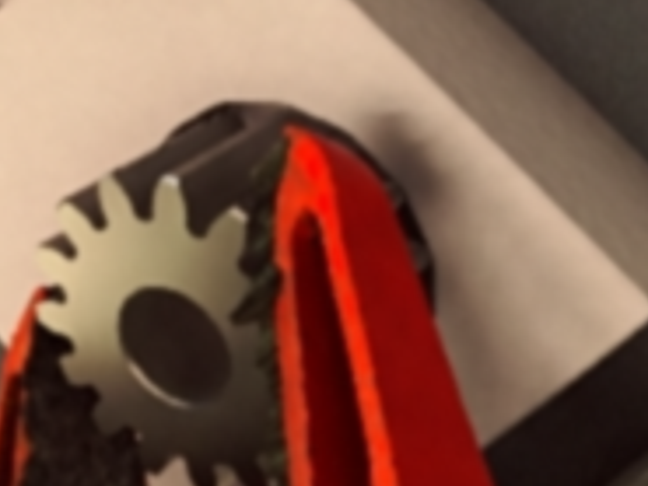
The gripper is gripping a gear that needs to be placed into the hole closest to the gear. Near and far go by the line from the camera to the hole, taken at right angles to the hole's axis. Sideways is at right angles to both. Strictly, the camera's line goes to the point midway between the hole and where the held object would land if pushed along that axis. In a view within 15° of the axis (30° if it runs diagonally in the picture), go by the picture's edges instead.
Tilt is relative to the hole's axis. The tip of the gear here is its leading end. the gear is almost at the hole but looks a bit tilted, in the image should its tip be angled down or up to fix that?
its tip should be angled down.

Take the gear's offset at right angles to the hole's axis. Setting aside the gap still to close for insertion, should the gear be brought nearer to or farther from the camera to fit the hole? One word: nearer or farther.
farther
